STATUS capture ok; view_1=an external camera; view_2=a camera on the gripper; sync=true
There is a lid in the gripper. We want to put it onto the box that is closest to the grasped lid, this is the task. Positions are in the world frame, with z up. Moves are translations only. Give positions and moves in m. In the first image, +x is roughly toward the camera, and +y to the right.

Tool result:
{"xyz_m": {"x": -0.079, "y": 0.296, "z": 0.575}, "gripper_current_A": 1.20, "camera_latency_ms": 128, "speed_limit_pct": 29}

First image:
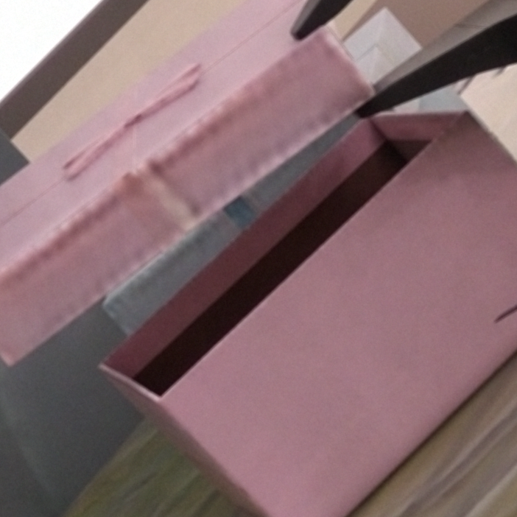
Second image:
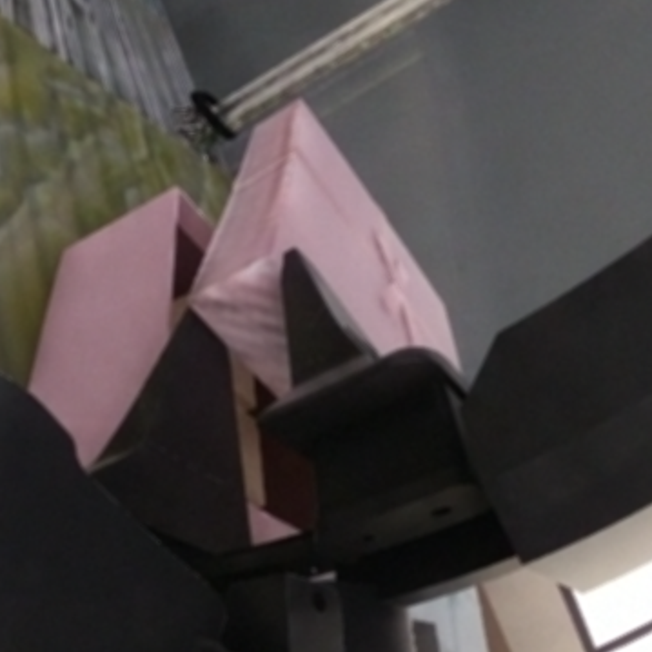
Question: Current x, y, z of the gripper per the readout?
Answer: {"x": -0.079, "y": 0.296, "z": 0.575}
